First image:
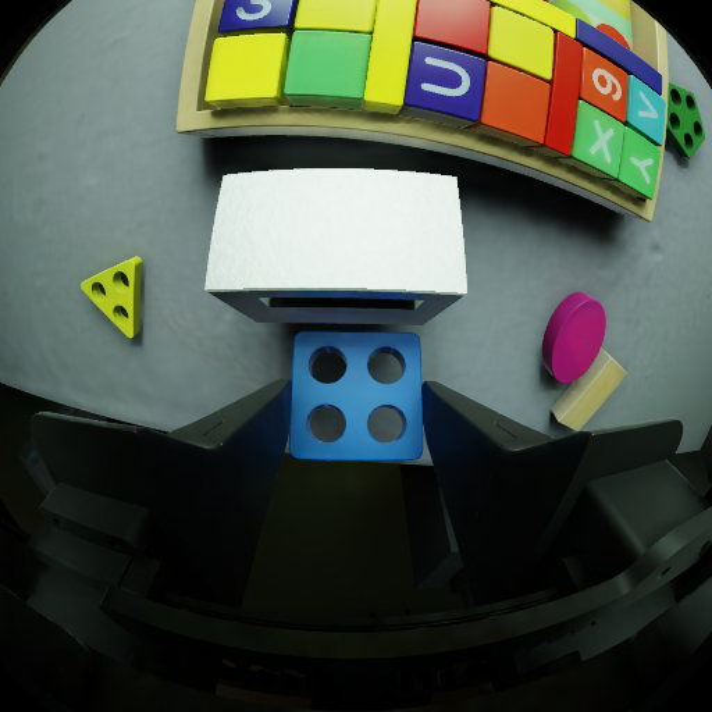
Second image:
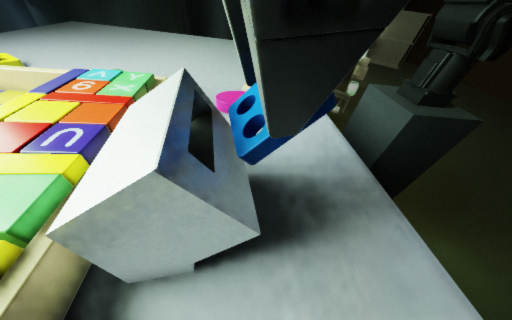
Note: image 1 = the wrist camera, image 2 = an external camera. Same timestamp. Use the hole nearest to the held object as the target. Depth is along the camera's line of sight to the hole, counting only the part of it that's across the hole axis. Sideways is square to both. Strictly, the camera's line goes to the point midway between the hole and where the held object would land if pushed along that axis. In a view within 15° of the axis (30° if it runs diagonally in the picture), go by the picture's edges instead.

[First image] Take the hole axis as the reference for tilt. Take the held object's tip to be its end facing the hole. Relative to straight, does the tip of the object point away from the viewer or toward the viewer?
away

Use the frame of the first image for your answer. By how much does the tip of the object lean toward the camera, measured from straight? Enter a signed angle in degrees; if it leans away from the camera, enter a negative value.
-10°

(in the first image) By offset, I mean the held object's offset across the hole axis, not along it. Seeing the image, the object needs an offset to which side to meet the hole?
The left

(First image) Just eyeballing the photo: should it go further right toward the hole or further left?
It should go further left.

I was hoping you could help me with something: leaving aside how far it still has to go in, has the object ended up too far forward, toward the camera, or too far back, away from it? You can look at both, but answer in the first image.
back

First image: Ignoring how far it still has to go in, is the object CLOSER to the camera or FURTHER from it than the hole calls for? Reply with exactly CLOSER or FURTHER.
FURTHER
